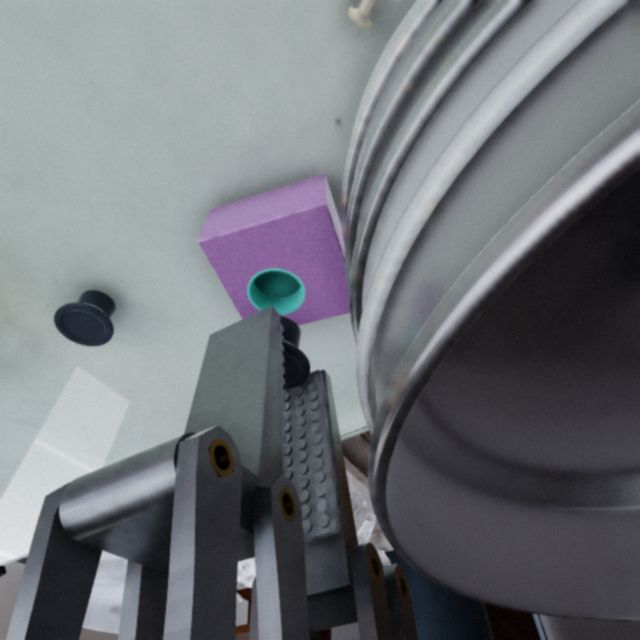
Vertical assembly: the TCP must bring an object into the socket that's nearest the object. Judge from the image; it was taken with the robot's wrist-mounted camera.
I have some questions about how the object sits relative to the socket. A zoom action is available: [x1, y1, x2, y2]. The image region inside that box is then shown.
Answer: [220, 240, 370, 390]
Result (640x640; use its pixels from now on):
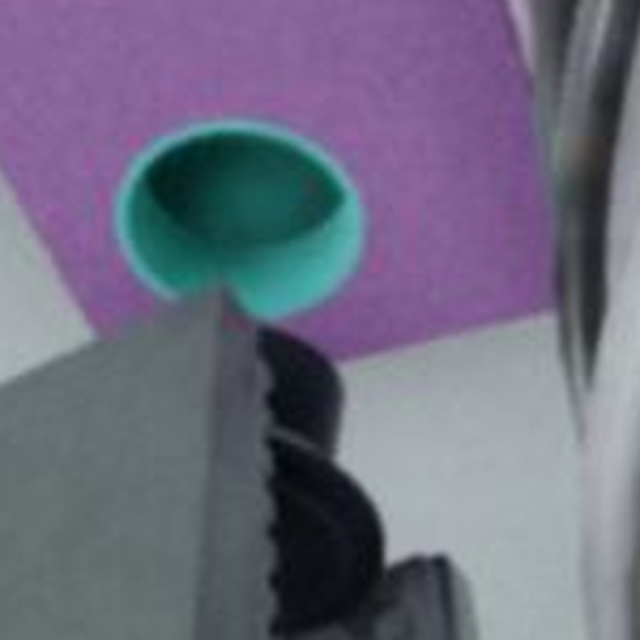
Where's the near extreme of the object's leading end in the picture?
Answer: (255, 321)
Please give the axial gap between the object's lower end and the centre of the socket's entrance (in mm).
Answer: 22 mm
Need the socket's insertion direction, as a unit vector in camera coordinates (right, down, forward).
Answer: [-0.01, -0.65, 0.76]
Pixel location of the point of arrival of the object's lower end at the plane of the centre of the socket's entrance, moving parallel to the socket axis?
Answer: (264, 228)
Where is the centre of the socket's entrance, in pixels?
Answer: (239, 225)
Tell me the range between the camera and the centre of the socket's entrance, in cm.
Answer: 16.9 cm
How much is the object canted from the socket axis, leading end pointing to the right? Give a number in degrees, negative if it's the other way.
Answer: +2
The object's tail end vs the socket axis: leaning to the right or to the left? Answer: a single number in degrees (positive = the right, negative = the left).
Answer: -2
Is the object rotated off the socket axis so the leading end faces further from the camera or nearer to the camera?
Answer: Nearer
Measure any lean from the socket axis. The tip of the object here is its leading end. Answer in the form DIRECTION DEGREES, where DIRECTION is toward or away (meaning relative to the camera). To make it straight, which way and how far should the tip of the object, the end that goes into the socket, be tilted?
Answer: away 6
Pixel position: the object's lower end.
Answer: (247, 389)
